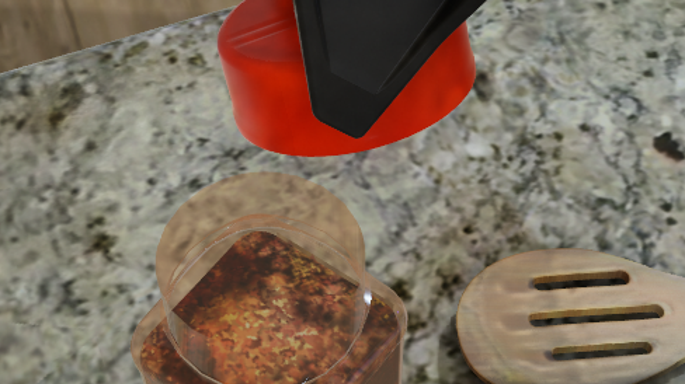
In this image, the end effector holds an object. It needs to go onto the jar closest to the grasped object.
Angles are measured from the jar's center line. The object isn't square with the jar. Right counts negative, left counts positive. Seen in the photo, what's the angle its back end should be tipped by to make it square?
-9°
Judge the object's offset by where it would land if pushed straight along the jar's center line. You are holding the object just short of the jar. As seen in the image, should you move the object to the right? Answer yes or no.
No
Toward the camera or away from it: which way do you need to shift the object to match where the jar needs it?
Toward
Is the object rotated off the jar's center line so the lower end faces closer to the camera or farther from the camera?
closer
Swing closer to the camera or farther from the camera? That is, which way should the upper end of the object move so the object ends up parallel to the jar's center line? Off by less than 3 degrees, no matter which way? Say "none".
closer
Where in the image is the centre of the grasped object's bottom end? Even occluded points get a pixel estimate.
(353, 91)
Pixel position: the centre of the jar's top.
(260, 254)
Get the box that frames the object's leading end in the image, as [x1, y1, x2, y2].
[236, 33, 476, 158]
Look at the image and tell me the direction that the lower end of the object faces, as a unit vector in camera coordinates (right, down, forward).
[0.24, 0.80, 0.55]
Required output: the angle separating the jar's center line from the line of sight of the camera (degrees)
33 degrees
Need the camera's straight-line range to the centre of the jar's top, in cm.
29.1 cm
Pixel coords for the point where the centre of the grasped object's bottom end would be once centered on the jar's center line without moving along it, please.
(251, 190)
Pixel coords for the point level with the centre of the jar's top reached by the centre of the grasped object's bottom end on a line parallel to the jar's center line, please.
(354, 160)
